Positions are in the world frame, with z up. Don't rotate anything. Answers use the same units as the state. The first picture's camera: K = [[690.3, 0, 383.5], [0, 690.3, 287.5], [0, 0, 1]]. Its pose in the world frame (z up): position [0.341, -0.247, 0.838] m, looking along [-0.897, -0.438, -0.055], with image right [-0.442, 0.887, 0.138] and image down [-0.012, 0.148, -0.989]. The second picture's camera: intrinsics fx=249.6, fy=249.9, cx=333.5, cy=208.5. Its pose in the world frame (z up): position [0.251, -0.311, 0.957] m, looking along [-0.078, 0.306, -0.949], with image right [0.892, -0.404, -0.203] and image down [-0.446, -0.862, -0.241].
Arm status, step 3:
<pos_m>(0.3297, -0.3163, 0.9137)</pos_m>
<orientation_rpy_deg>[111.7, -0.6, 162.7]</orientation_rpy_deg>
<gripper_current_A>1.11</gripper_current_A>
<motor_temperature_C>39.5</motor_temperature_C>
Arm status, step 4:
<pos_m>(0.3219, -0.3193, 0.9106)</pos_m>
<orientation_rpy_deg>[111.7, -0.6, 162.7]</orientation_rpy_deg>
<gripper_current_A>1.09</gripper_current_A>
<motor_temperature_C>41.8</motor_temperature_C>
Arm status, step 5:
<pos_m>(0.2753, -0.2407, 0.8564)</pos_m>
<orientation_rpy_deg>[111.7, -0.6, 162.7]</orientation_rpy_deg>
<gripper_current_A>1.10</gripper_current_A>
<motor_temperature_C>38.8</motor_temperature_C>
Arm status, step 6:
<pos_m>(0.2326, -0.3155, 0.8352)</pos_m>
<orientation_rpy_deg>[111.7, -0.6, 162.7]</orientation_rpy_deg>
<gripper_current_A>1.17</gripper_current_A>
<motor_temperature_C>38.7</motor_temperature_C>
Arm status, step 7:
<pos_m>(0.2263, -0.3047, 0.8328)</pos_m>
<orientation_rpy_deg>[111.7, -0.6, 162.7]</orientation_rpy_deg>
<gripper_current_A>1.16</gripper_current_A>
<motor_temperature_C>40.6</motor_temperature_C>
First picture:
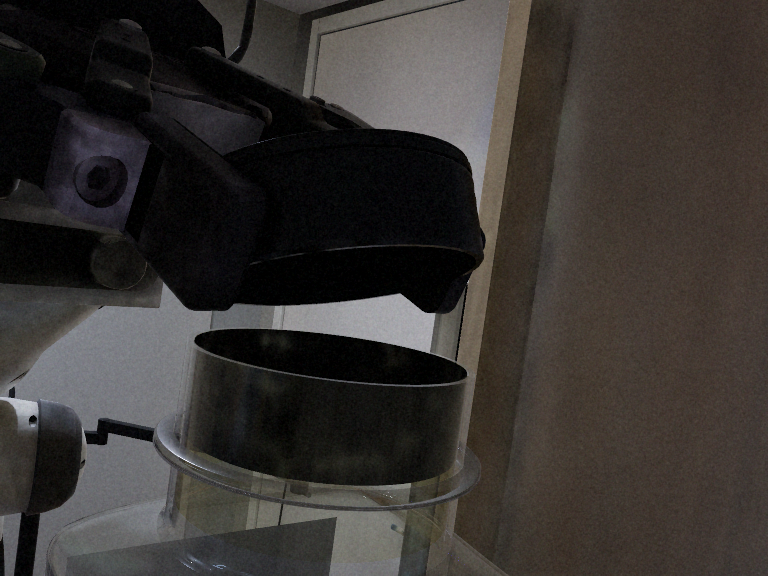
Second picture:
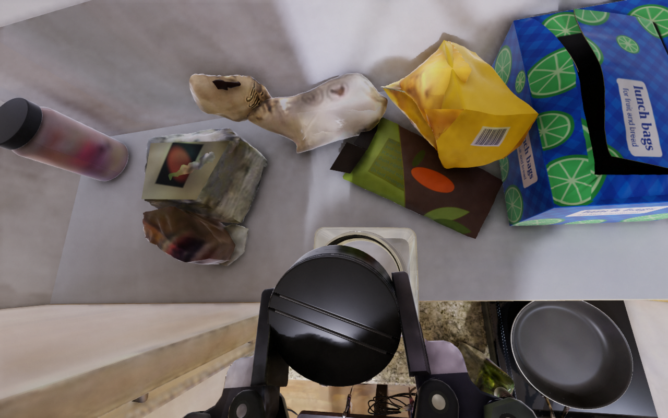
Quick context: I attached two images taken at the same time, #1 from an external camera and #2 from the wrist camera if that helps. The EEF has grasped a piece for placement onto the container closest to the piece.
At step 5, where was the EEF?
(0.2753, -0.2407, 0.8564)

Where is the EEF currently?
(0.2263, -0.3047, 0.8328)
